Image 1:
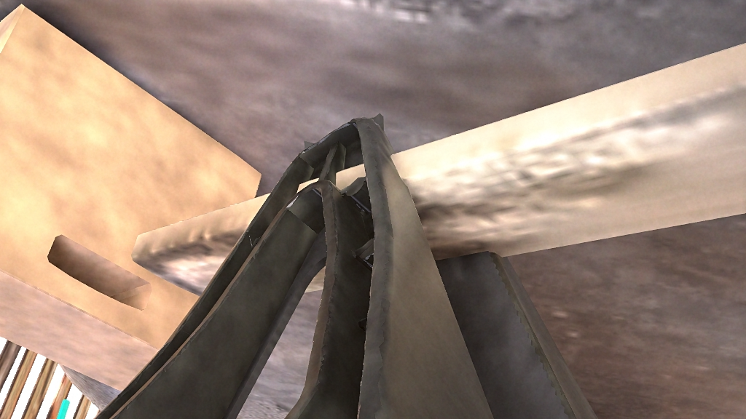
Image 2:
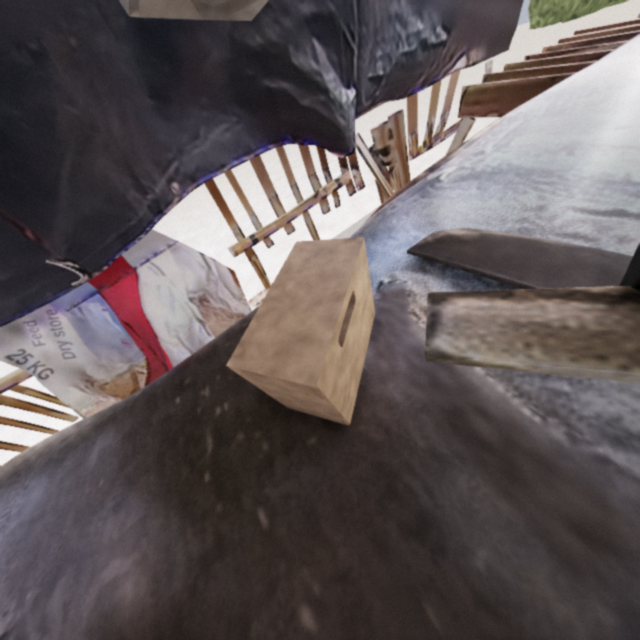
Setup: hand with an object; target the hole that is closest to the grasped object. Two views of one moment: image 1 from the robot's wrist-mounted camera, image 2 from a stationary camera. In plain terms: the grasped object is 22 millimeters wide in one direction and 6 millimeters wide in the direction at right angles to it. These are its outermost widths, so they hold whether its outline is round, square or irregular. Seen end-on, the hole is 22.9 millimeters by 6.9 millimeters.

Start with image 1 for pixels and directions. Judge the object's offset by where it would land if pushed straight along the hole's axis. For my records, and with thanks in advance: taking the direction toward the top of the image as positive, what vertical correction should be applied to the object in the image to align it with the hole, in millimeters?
+4.9 mm
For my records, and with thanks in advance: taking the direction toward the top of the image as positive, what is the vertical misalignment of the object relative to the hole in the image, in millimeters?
-4.9 mm
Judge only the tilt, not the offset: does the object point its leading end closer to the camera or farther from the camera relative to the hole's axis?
Farther
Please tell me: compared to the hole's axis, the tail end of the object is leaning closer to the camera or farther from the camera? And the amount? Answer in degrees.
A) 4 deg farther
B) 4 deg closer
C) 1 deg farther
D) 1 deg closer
B
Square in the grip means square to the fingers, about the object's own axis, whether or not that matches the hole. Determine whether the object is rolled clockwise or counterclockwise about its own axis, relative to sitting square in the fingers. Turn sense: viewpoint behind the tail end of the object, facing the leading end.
Counterclockwise
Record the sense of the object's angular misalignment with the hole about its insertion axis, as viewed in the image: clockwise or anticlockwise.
anticlockwise
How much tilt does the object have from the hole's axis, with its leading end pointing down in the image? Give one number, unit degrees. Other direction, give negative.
-3
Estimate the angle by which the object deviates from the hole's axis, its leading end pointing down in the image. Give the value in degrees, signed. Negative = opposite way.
-3
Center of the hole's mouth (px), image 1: [101, 274]
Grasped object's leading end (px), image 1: [185, 272]
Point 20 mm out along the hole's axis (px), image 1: [160, 252]
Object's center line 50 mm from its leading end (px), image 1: [385, 224]
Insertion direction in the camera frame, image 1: [-0.73, 0.25, 0.64]
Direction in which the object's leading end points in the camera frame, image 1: [-0.70, 0.18, 0.69]
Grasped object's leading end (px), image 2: [426, 324]
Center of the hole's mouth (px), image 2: [347, 317]
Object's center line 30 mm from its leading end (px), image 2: [567, 328]
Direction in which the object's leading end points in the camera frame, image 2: [-0.89, -0.02, 0.46]
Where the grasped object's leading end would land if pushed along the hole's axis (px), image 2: [343, 317]
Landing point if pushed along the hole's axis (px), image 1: [106, 299]
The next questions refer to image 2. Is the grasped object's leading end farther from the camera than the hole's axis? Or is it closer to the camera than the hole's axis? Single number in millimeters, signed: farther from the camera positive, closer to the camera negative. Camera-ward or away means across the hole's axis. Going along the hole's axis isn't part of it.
-4.9
